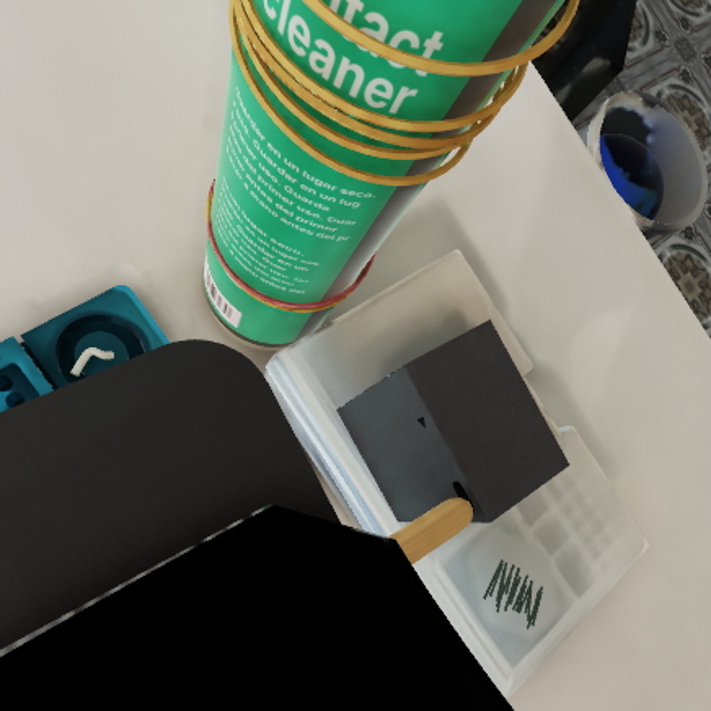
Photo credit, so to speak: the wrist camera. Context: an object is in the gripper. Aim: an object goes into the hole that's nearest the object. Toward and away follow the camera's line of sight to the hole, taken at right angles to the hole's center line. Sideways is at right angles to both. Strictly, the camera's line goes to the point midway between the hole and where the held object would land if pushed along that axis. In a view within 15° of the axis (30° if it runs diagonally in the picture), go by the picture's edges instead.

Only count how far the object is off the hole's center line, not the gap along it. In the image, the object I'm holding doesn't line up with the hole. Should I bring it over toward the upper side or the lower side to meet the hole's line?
upper
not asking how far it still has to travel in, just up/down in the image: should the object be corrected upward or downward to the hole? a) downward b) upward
b
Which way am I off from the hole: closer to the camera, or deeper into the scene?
Closer to the camera.
